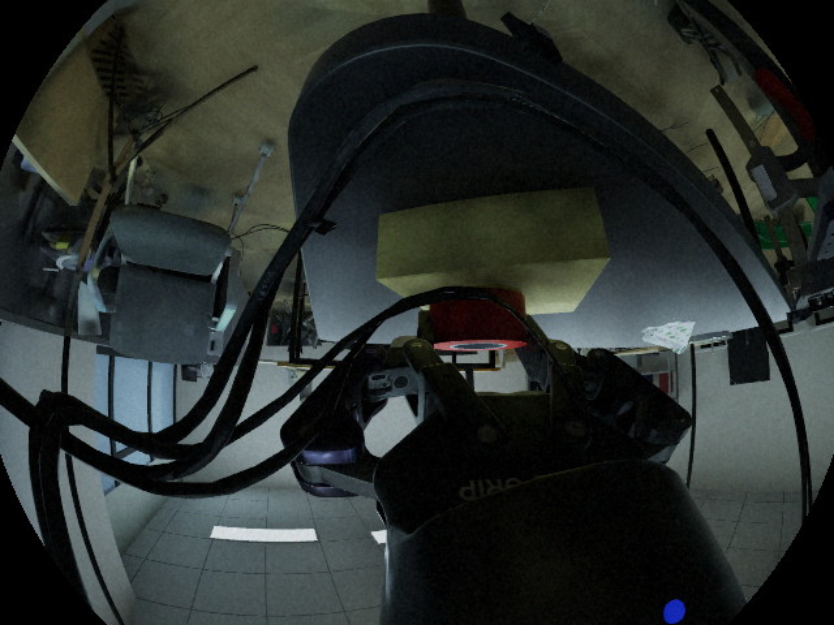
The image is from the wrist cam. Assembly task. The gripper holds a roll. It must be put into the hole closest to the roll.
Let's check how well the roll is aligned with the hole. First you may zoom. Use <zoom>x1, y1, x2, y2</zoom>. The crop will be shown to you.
<zoom>400, 210, 590, 400</zoom>
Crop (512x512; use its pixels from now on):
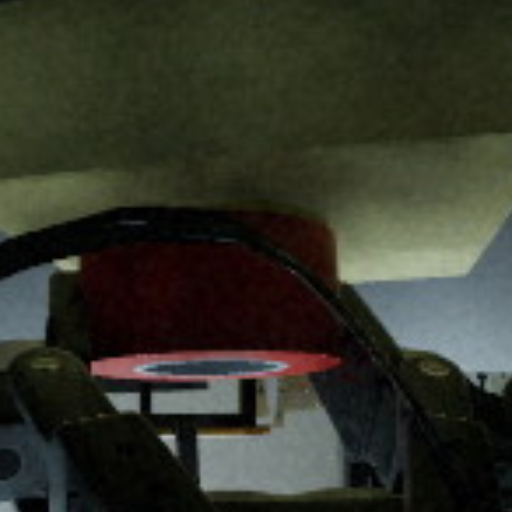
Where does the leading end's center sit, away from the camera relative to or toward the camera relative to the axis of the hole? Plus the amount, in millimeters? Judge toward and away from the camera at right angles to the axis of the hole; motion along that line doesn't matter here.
Unclear from this view: probably between 12.0 mm toward and 1.0 mm away. I'd look again from closer, or from another side.
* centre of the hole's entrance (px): [201, 237]
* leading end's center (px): [207, 246]
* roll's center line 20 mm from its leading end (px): [210, 346]
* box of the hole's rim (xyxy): [72, 198, 330, 265]
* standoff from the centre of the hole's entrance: 2.7 mm
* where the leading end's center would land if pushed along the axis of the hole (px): [207, 233]
